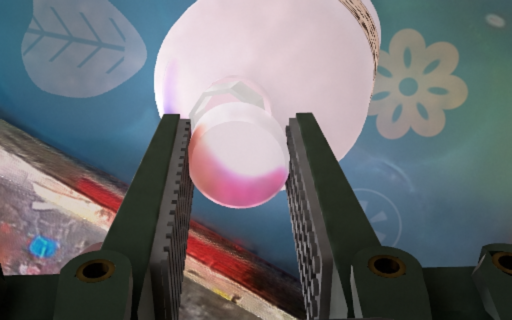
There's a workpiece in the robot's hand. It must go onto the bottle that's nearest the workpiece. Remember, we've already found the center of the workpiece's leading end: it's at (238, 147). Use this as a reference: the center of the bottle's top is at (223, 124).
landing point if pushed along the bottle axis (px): (245, 139)
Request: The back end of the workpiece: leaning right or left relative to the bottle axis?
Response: right
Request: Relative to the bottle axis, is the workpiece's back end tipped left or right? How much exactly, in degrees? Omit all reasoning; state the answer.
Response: right, 14 degrees
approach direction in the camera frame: [0.21, -0.31, 0.93]
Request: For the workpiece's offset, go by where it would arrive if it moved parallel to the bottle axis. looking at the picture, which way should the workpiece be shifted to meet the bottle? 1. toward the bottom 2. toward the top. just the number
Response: 2
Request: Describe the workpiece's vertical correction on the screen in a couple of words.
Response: Move it up
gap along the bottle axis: 8 mm
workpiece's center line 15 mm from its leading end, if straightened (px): (225, 163)
